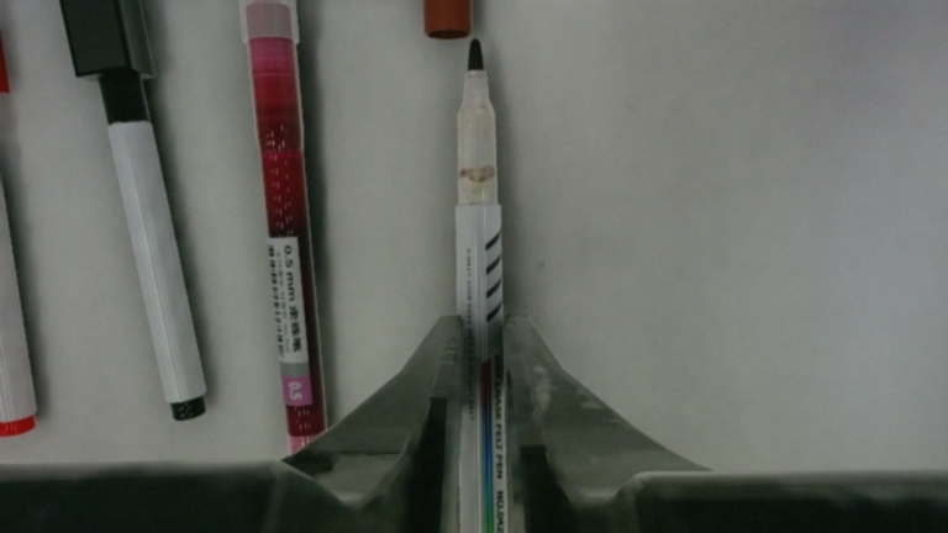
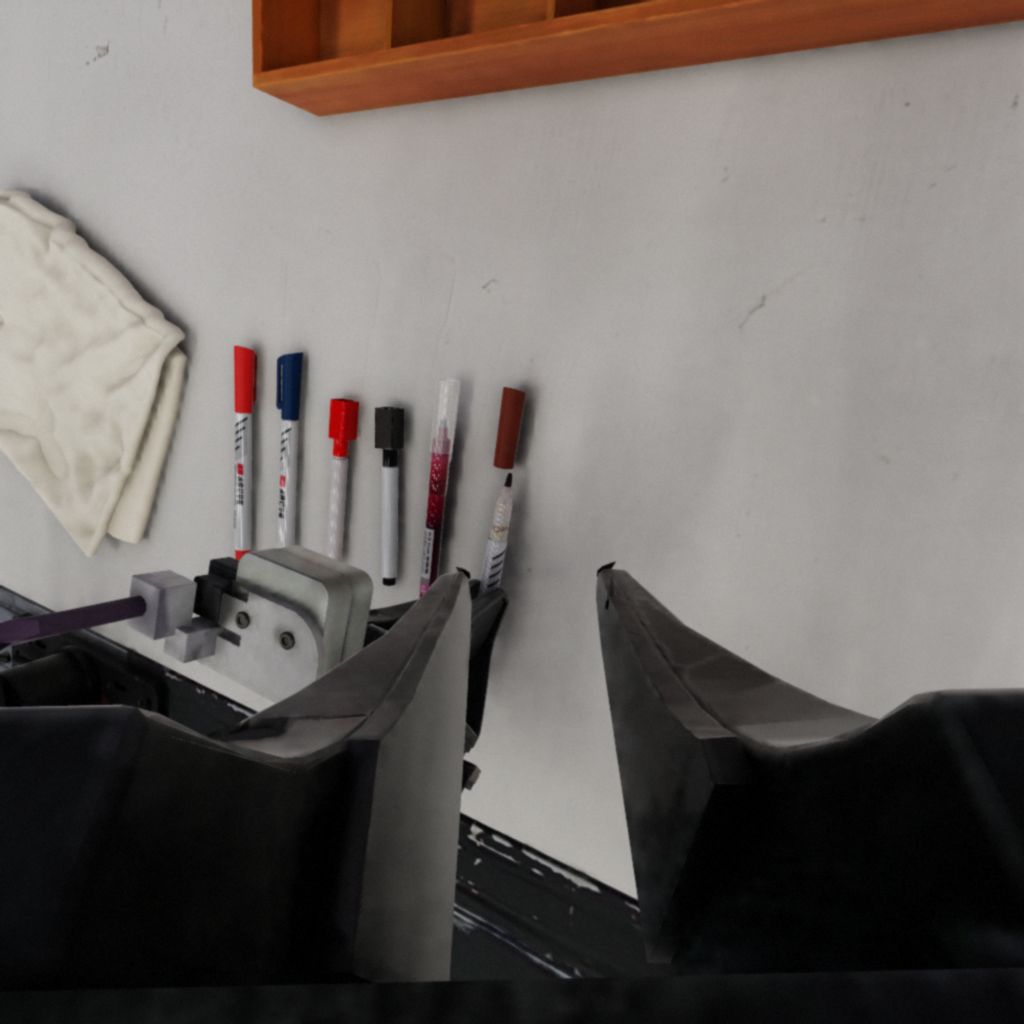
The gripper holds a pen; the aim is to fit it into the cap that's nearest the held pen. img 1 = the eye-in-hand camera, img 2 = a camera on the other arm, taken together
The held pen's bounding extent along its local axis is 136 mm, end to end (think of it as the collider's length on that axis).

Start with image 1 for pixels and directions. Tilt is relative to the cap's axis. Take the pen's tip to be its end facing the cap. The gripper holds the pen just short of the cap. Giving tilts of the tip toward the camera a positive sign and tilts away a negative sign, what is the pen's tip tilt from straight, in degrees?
-4°
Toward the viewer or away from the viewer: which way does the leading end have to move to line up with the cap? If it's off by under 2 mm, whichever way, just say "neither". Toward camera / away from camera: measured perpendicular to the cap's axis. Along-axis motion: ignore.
Away
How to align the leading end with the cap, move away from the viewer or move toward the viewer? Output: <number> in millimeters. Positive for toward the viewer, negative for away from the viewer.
-2.9
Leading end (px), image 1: [475, 38]
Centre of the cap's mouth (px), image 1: [448, 34]
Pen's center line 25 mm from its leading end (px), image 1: [477, 153]
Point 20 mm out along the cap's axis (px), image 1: [450, 125]
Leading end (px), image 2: [510, 473]
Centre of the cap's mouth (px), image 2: [503, 466]
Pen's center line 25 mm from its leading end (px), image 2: [501, 518]
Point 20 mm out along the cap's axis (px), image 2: [498, 503]
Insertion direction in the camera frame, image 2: [0.14, -0.95, -0.27]
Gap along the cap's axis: 1.6 mm
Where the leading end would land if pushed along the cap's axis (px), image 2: [510, 470]
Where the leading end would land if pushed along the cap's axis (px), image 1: [475, 31]
